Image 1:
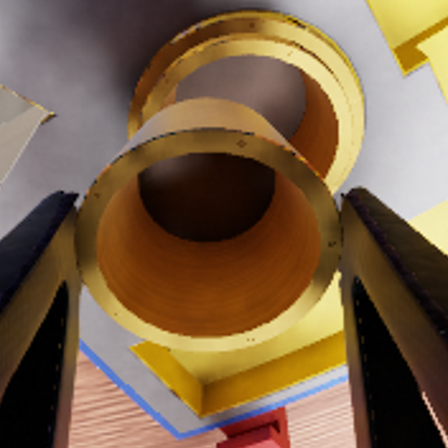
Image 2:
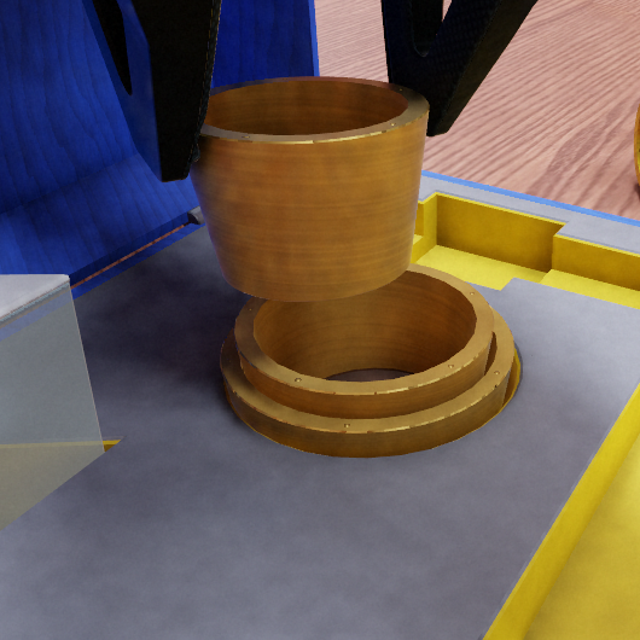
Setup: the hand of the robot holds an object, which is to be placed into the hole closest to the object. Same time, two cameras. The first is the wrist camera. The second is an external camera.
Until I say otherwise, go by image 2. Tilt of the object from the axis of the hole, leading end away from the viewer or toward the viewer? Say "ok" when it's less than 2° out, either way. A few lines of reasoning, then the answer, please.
If it were straight, the object would be seen about 62° from end-on
It's seen about 67° from end-on
Its back end leans 67 - 62 = 5° away from the viewer, so its leading end points toward the viewer
So: toward
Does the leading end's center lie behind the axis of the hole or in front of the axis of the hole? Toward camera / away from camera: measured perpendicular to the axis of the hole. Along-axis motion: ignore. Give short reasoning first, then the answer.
Image 2: leading end at (318, 263), hole at (367, 319)
Image 1: leading end at (206, 175), hole at (247, 143)
Let g be the gap along the axis, d the offset away from image 2's camera, and s the offset to the right in image 2
s ≈ -8.6 mm
In image 2 it looks 10.9 mm out along the axis: 0.85 g + 0.52 d + 0.01 s = 10.9
In image 1 it looks 5.4 mm out along the axis: 0.46 g - 0.74 d + 0.49 s = 5.4
Solving: g = 15.1 mm, d = -3.6 mm
So: in front
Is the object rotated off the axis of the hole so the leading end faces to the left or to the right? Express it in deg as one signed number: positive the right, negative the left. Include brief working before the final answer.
Leading end at (318, 263)
30 mm back along its center line: (303, 106)
If it were straight, that would be at (308, 110)
The difference has a component of 5.3 px to the left
At about 6.0 px/mm, that's 5.3 / 6.0 = 0.9 mm
Its back end leans asin(0.9 / 30) = 2° that way, so its leading end points to the right
So: +2
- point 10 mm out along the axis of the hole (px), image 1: (250, 164)
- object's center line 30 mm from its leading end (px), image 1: (208, 254)
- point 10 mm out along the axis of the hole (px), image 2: (365, 275)
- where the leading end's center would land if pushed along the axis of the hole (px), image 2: (323, 331)
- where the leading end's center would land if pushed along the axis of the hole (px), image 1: (206, 142)
